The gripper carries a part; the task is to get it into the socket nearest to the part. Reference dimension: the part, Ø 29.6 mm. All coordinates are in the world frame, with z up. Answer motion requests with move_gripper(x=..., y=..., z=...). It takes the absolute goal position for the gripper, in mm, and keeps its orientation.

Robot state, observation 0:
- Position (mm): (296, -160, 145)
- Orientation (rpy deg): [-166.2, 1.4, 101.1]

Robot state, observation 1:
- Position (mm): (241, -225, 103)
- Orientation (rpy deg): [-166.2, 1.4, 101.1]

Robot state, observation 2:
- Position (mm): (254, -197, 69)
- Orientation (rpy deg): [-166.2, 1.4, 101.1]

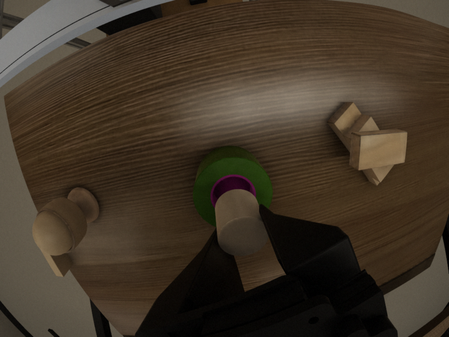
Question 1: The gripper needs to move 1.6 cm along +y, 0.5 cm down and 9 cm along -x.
move_gripper(x=164, y=-181, z=64)
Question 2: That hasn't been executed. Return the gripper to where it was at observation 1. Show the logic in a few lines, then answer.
Now at (254, -197, 69)
Move by (-13, -28, 34)
x: 254 - 13 = 241
y: -197 - 28 = -225
z: 69 + 34 = 103
Final answer: move_gripper(x=241, y=-225, z=103)
